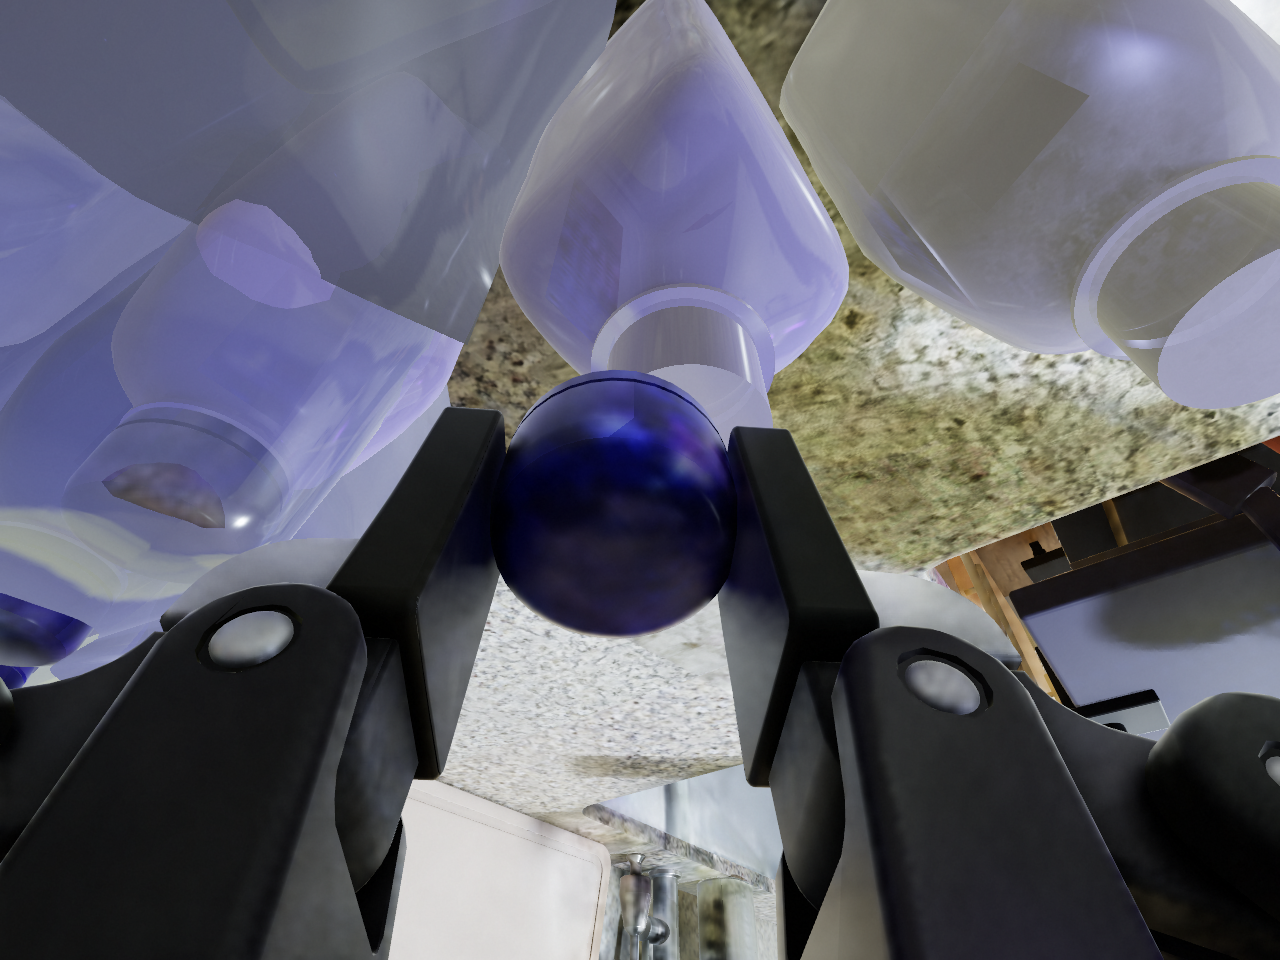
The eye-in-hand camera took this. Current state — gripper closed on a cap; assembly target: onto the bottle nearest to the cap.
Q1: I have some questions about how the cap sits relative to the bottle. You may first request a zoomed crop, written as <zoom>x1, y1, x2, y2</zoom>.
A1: <zoom>360, 180, 860, 680</zoom>
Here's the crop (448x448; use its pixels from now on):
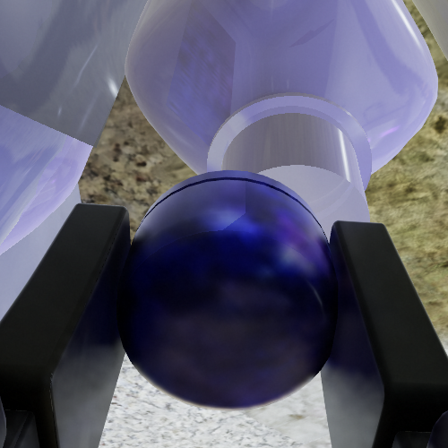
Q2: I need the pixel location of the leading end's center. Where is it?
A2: (231, 262)
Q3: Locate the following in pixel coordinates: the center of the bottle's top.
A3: (292, 229)
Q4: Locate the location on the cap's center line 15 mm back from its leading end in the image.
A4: (228, 316)
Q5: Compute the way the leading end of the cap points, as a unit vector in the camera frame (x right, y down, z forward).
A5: [-0.01, -0.49, 0.87]
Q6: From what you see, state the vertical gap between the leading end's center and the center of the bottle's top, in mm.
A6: 8.9 mm
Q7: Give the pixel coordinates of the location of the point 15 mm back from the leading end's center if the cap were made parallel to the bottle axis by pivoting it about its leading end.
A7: (227, 337)
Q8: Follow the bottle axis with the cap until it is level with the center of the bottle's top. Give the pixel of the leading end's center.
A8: (233, 226)
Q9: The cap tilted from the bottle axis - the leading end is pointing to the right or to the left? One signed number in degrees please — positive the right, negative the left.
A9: -1
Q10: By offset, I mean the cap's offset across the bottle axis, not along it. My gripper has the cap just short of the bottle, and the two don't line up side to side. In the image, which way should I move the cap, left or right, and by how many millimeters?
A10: Right, 10.1 mm
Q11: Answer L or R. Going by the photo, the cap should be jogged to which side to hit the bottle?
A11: R
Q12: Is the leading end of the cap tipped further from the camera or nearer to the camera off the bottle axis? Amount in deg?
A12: Further, 15°
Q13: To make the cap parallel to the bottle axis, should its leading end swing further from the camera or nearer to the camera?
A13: Nearer
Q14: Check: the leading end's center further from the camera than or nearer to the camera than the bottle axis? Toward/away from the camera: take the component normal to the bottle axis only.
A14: Nearer
